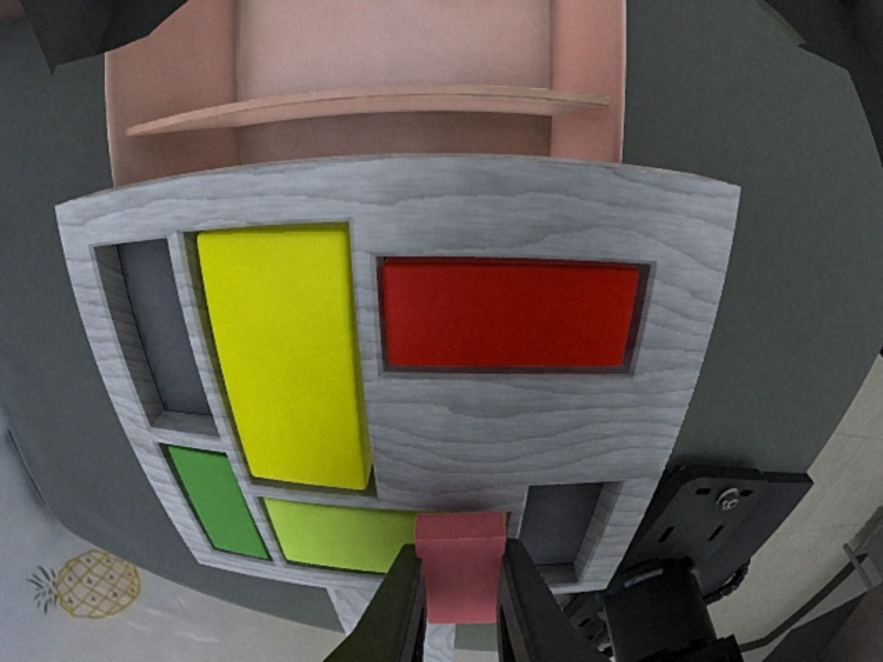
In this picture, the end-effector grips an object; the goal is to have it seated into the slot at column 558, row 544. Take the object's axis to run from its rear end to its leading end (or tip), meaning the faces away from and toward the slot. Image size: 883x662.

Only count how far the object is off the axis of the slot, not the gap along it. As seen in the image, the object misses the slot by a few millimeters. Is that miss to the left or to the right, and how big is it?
To the left, 24.9 mm
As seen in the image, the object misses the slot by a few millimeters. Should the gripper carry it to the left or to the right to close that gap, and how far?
To the right, 24.9 mm
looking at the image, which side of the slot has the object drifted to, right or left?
left
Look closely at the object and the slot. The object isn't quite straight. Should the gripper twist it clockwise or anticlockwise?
clockwise
